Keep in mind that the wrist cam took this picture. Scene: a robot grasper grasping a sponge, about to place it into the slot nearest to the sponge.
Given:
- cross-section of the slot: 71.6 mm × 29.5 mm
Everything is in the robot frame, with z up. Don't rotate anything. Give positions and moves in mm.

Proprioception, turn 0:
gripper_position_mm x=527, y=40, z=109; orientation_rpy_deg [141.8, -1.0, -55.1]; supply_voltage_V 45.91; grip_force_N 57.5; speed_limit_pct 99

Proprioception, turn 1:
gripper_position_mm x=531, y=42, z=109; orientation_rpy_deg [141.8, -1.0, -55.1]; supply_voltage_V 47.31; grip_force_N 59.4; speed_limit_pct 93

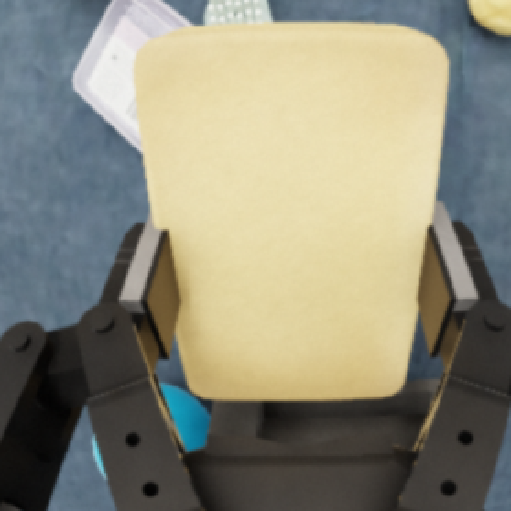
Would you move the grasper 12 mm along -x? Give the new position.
x=519, y=42, z=109
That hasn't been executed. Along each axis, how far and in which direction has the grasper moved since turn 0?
x=4, y=2, z=0
